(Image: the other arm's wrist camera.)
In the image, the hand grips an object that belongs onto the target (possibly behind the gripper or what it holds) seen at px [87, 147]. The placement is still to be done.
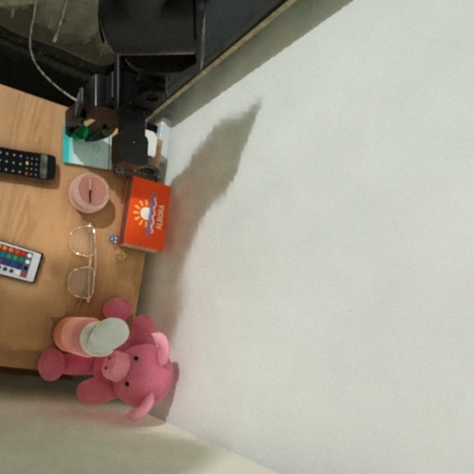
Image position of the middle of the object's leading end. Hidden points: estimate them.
[77, 133]
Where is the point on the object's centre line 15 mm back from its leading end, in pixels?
[80, 130]
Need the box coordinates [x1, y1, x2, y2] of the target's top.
[62, 124, 112, 169]
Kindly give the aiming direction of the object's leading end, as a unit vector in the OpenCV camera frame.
[-0.61, 0.05, 0.79]
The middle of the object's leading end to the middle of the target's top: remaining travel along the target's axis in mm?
Hard to tell at this size: about 0 to 57 mm. A closer look would help.
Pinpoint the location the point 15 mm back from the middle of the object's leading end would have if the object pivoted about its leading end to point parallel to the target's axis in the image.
[79, 130]
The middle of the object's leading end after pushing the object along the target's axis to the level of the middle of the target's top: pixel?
[75, 134]
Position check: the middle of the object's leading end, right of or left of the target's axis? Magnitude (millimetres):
left, 23.1 mm
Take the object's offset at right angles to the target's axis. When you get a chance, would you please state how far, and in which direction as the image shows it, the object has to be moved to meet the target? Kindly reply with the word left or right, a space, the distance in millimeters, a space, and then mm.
right 23.1 mm
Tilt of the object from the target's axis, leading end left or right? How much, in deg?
Can't tell exactly from this view: probably between 30.0° left and 1.0° left. I'd look again from closer, or from another side.
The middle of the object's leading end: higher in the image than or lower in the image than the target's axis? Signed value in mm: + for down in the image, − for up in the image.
-19.1
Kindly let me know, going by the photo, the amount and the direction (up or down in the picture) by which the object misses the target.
Up, 19.1 mm
